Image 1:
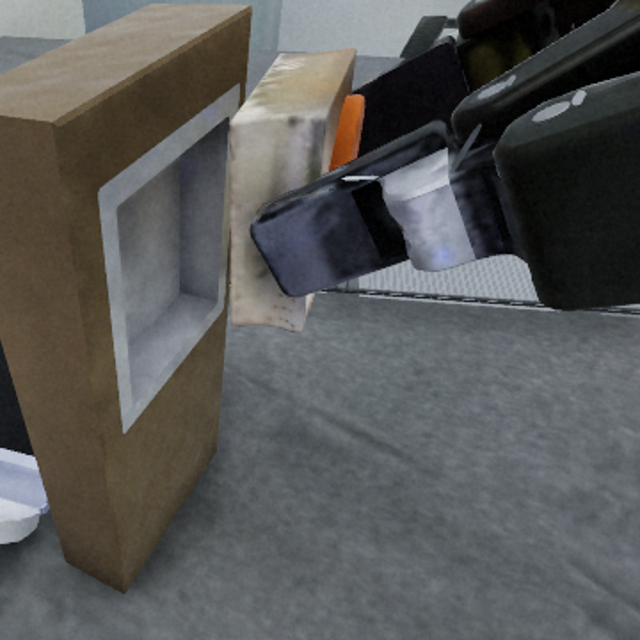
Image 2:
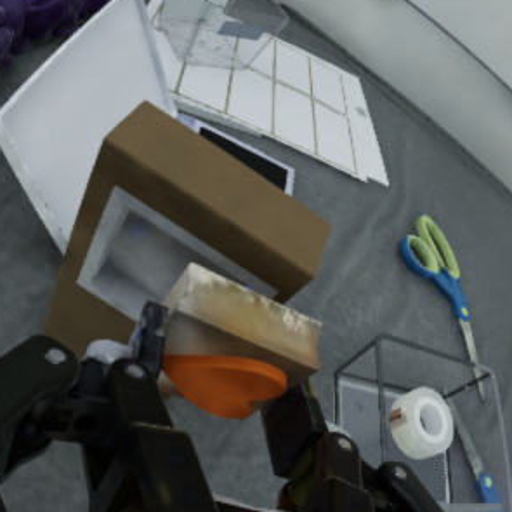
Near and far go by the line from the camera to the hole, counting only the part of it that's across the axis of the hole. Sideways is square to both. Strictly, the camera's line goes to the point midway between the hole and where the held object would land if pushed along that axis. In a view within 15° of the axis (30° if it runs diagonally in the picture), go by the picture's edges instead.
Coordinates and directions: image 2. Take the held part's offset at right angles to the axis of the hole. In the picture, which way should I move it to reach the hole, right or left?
left
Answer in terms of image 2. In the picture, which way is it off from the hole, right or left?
right
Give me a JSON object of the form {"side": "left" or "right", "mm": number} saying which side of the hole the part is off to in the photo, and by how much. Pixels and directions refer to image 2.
{"side": "right", "mm": 26.4}
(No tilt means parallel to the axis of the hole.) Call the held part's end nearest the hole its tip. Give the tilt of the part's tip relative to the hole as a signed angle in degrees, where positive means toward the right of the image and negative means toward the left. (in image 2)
-9.6°
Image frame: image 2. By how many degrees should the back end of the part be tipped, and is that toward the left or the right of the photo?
9.6°, toward the left.
